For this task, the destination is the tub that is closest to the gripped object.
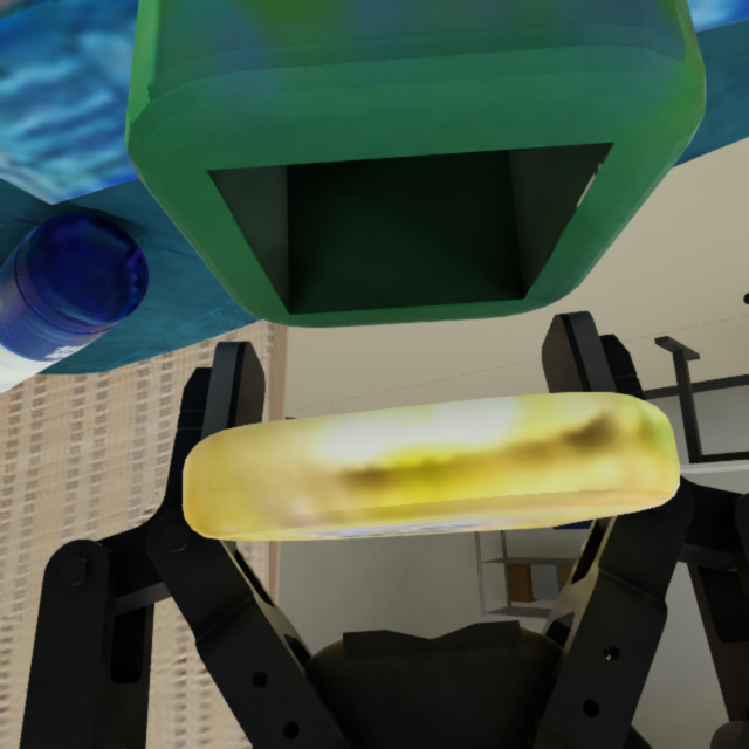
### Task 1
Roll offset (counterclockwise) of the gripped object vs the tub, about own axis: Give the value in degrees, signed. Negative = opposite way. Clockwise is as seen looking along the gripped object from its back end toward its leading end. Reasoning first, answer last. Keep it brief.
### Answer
Across its leading end, its midline runs from [238, 457] to [593, 438]
Matched to the tub, that would run from [239, 458] to [593, 438]
So it's rolled about 0°
Answer: 0

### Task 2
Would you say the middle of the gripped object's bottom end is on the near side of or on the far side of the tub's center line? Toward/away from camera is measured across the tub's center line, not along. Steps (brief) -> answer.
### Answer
Leading end at [415, 448], tub at [409, 258]
Gap along the axis ≈ 27.9 mm
Pushed straight on, it lands at [406, 312]
Its miss has a component of 52.2 px to the far side
Scale that way ≈ 1.91 px/mm
Offset = 52.2 / 1.91 = 27.3 mm
Answer: Far side

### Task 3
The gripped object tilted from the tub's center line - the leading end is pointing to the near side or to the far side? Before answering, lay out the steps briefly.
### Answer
If it were straight, the gripped object would be seen about 84° from end-on
It's seen about 81° from end-on
Its back end leans 84 - 81 = 3° to the near side, so its leading end points to the far side
Answer: Far side

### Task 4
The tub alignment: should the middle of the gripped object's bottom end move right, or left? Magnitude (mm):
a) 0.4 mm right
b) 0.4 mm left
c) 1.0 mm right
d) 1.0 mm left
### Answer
c

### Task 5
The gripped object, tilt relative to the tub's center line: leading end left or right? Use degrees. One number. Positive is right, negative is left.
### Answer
0
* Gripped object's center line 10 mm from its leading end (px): [418, 500]
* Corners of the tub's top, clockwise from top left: [100, 132], [739, 90], [554, 318], [260, 334]
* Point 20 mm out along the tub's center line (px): [416, 379]
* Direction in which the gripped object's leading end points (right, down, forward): [-0.05, -0.96, 0.28]
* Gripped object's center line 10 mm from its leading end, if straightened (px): [418, 500]
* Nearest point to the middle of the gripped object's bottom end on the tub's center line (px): [420, 430]
